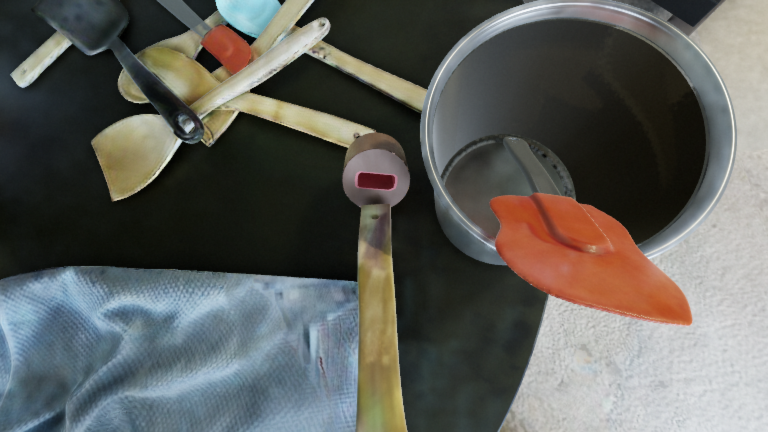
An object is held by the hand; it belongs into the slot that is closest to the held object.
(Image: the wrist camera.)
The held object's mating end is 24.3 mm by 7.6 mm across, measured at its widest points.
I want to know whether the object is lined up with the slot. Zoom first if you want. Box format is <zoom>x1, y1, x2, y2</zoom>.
<zoom>300, 120, 470, 290</zoom>
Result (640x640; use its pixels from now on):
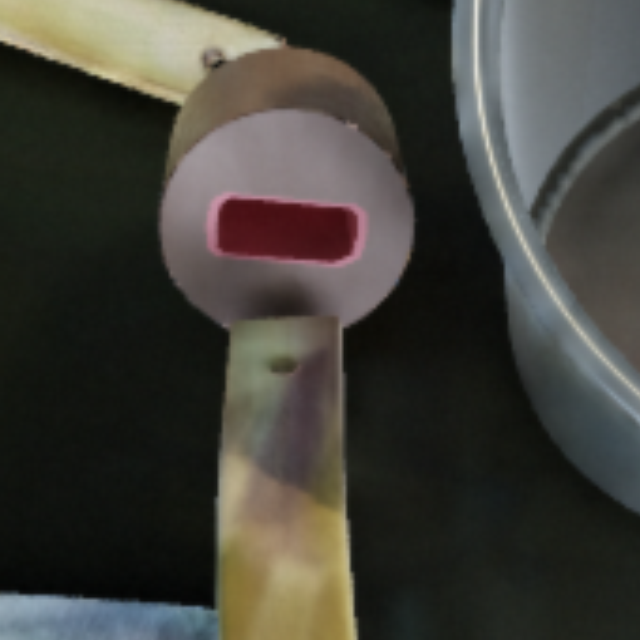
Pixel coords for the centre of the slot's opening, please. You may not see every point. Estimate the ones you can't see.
[286, 231]
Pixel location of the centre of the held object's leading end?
[286, 327]
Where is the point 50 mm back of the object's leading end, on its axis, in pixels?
[288, 464]
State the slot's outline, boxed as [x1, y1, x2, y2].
[215, 197, 357, 262]
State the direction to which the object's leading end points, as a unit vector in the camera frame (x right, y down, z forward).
[-0.03, -0.51, 0.86]
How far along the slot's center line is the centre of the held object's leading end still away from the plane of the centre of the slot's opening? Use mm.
5 mm
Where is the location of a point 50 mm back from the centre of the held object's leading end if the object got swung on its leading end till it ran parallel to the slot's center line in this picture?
[290, 465]
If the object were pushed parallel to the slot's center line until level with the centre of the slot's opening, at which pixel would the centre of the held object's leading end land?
[285, 315]
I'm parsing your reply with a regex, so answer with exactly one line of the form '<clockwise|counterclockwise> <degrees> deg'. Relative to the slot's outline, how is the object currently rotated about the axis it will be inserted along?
counterclockwise 10 deg
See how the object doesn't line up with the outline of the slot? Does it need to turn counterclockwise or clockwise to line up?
clockwise
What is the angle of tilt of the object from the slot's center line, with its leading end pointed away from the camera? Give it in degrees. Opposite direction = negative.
0
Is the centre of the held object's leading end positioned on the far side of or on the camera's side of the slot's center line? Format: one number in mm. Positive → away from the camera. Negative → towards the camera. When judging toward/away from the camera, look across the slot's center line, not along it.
20
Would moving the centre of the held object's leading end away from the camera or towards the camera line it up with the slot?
Towards
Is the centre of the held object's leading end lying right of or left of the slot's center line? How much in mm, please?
Left, 1 mm
